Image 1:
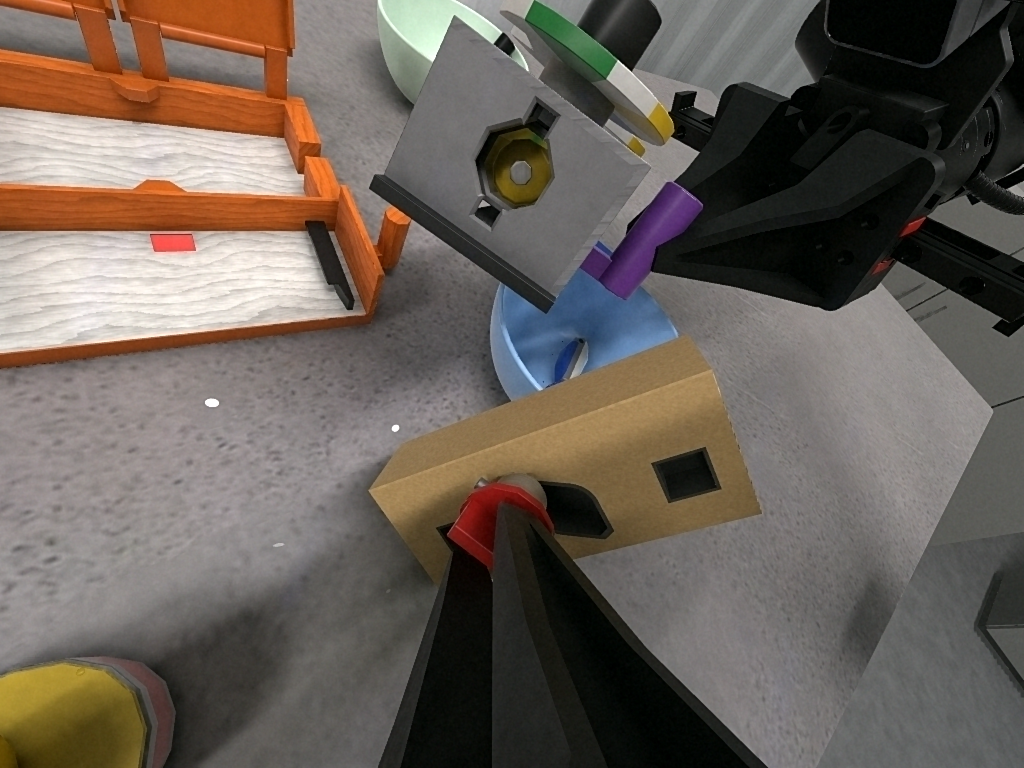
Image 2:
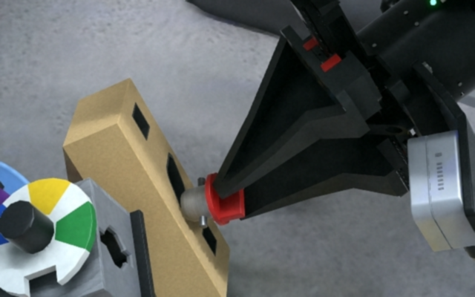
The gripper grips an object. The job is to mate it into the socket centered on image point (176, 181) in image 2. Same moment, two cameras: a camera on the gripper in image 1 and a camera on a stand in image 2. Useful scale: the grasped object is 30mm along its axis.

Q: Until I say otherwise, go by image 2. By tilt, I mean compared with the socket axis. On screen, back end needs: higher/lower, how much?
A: Higher, 8°
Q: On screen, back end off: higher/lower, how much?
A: Lower, 8°
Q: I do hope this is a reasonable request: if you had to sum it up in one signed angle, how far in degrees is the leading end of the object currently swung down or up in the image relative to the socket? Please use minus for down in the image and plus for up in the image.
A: +8°
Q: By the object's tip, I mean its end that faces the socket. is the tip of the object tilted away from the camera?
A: yes
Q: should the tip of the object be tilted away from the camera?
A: no
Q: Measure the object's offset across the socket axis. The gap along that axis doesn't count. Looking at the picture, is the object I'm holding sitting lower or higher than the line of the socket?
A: lower
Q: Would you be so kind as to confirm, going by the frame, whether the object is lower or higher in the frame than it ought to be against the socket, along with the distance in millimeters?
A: Lower, 13.7 mm
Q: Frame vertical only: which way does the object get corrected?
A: Toward the top
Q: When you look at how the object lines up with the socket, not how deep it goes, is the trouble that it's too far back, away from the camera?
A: No
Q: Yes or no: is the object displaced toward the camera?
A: Yes
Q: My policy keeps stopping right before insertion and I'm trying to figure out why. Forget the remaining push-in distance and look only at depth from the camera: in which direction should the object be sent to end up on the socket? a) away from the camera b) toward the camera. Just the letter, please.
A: a
